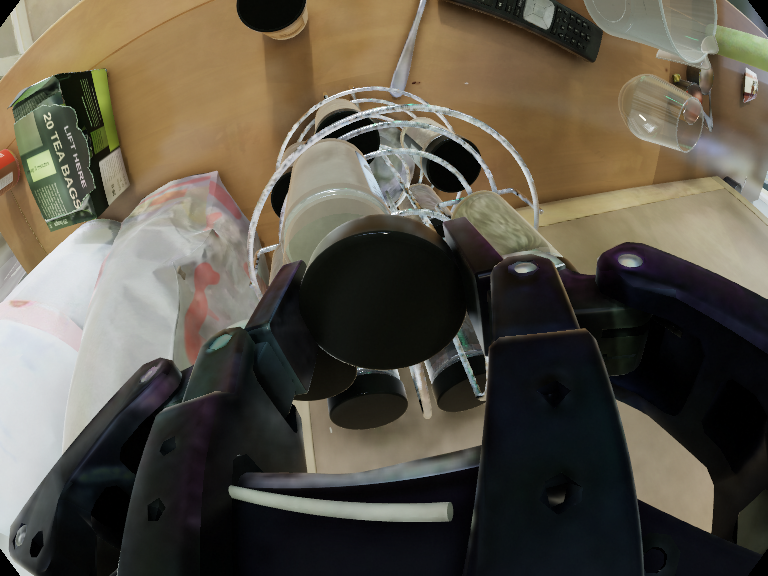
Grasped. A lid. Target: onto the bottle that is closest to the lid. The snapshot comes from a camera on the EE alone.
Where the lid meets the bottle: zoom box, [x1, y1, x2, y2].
[230, 120, 560, 450]
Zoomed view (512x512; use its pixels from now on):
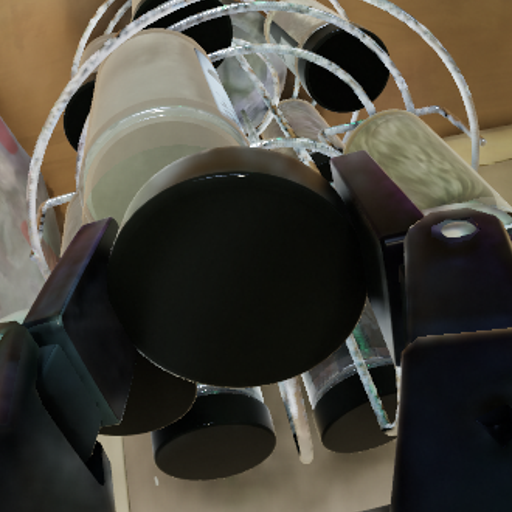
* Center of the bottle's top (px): (170, 193)
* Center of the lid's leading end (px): (237, 259)
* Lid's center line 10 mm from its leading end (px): (237, 291)
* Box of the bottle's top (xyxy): [80, 108, 259, 262]
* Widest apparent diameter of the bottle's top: 180 px
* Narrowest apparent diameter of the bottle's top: 152 px
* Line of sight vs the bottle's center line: 33°
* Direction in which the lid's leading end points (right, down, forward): [-0.01, -0.54, 0.84]
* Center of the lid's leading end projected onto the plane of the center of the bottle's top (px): (214, 182)
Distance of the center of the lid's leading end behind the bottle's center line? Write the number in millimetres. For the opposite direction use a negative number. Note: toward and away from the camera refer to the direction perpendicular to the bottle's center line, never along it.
-0.2
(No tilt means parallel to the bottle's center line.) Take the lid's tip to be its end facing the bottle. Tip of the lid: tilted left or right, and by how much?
Right by 9°
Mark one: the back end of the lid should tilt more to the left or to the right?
right
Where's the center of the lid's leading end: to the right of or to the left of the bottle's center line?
Right
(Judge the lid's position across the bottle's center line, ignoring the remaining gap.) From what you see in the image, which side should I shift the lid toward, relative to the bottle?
The left
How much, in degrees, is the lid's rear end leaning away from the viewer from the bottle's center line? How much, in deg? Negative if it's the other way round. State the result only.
-10
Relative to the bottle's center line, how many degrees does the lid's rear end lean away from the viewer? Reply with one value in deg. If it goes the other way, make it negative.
-10
